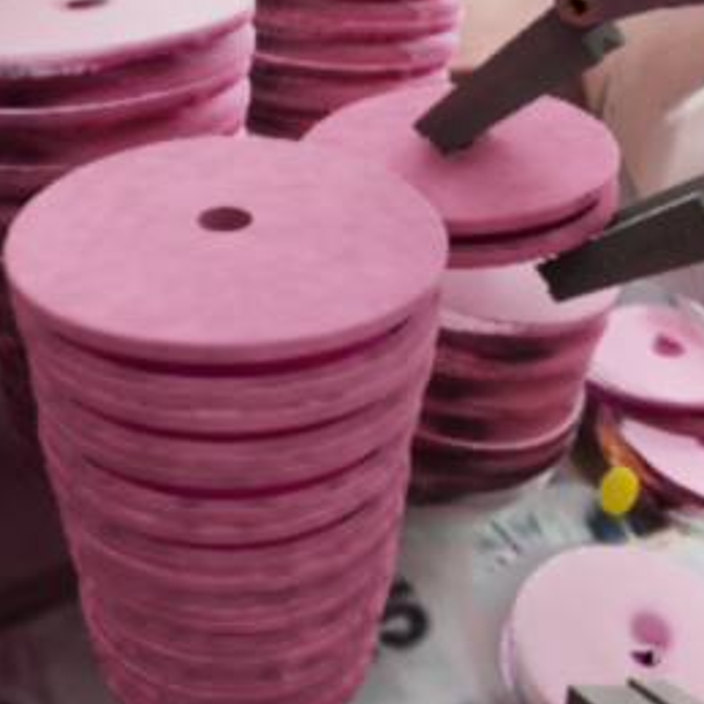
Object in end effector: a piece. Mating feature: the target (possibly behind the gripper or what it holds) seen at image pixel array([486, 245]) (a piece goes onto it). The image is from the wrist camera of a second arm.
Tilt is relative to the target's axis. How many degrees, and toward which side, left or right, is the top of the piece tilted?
12 degrees, left
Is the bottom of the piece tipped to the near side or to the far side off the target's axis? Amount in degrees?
4° to the far side
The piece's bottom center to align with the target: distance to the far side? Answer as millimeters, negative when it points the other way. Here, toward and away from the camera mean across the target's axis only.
+23
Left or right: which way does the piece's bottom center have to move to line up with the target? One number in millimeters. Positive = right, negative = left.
+11
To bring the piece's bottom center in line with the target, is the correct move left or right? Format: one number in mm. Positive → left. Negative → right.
-11
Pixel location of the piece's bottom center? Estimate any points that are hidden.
(459, 188)
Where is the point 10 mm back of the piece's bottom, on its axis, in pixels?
(456, 158)
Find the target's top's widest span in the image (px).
279
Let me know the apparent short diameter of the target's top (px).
126
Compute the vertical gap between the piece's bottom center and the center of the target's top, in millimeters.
30
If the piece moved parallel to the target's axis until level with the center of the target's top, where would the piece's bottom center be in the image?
(444, 272)
